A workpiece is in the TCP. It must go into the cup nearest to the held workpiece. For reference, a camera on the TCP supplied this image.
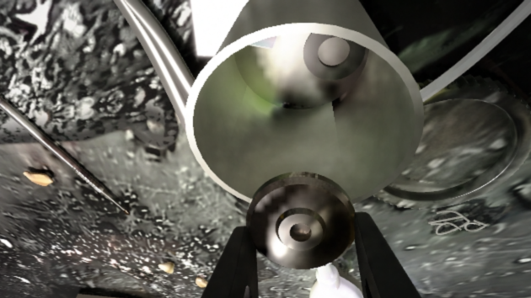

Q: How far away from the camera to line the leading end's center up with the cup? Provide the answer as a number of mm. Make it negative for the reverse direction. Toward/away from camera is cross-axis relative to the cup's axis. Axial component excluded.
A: -23

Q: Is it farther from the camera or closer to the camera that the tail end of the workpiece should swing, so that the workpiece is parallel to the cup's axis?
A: Farther

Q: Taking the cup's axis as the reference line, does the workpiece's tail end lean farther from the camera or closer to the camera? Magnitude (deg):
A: Closer, 19 degrees

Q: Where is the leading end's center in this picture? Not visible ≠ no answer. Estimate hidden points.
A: (300,218)

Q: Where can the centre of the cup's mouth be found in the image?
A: (299,140)

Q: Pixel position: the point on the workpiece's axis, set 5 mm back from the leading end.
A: (300,228)

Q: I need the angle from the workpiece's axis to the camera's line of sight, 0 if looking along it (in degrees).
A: 34 degrees

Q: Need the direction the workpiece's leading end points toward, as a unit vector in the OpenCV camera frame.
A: [0.10, -0.37, 0.92]

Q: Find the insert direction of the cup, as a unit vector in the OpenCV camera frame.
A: [0.09, -0.66, 0.75]

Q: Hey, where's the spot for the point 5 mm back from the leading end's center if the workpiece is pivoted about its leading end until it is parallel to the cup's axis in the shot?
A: (300,232)

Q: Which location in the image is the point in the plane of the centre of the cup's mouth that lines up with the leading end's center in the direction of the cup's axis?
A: (300,199)

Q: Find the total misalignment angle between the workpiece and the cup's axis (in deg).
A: 19 degrees
